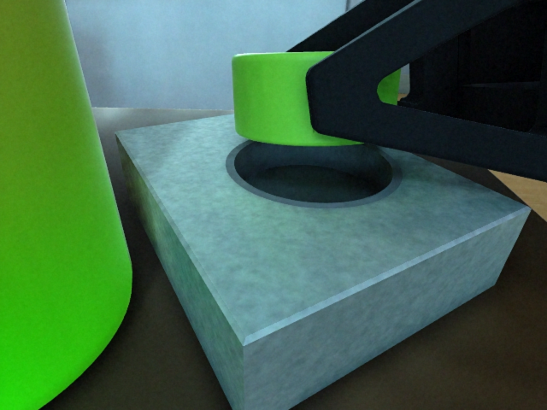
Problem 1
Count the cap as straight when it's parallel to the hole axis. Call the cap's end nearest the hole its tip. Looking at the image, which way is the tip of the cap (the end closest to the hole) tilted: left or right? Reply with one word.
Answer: right
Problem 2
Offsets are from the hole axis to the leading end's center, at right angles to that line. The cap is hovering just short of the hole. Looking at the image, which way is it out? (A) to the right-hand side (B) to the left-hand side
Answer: B
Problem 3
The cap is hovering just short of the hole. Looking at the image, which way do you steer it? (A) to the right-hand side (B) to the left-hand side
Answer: A
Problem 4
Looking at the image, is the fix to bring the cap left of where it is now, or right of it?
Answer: The fix is to bring it right.
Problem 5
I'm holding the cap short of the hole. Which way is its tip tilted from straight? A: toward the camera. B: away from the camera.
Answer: A
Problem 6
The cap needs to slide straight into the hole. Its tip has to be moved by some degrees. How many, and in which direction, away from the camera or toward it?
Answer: 9 degrees, away from the camera.
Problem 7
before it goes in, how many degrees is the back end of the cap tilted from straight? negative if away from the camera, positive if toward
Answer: -9°
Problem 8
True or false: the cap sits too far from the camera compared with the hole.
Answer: True
